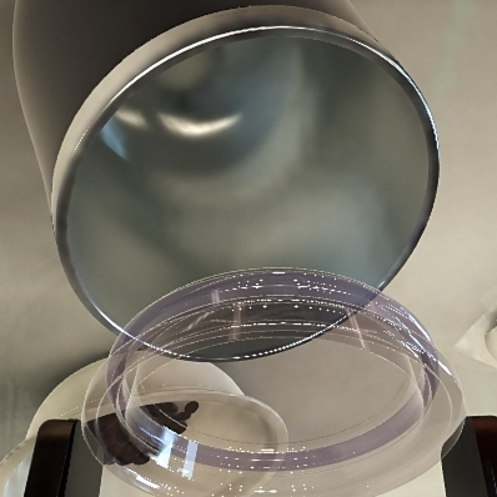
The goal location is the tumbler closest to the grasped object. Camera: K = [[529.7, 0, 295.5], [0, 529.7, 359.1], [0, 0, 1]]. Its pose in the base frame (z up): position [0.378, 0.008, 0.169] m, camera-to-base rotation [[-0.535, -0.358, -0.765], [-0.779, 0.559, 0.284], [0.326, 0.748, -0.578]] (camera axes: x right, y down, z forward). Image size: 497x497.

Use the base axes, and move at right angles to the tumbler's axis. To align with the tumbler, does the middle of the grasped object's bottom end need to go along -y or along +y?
-y
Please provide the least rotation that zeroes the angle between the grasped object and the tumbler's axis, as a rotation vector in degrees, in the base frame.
[14, -9, 0]
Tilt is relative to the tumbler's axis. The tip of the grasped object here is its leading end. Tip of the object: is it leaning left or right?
Right.
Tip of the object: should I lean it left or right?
Left.
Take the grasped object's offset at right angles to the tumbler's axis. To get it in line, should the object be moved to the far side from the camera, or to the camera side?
To the camera side, 26.5 mm.
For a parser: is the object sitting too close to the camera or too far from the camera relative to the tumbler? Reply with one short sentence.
It is too far from the camera.
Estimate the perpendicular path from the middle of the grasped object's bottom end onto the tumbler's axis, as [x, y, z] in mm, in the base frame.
[21.2, -18.8, 0.0]
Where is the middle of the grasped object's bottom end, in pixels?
(275, 378)
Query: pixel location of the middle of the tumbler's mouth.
(265, 237)
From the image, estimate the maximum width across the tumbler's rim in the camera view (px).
379
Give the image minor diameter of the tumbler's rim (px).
298
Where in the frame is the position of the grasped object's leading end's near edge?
(225, 270)
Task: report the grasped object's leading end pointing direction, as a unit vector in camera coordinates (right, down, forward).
[-0.05, -0.80, 0.60]
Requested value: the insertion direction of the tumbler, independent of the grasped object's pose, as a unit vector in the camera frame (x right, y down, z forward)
[-0.33, -0.75, 0.58]
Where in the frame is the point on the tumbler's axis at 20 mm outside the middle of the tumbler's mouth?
(297, 304)
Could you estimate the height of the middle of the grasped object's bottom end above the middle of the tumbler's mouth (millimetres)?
14.9
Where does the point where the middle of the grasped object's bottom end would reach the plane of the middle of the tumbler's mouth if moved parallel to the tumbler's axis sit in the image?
(256, 331)
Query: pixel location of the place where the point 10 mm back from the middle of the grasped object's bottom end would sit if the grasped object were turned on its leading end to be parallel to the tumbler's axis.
(289, 413)
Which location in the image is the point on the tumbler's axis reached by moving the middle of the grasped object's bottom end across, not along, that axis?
(288, 286)
